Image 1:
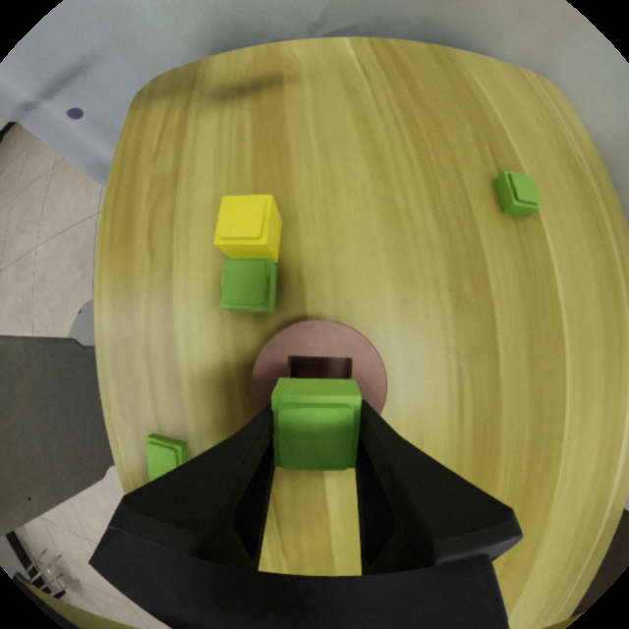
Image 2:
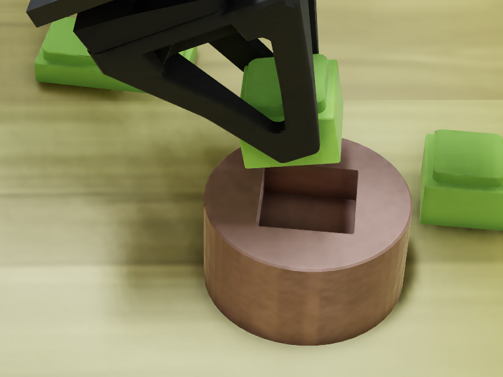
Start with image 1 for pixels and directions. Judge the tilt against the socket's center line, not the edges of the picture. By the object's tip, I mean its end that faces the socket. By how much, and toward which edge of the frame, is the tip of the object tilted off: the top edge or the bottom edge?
10° toward the top edge
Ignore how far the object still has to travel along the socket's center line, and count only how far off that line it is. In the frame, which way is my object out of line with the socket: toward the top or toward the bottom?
bottom
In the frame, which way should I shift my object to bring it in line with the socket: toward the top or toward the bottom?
top
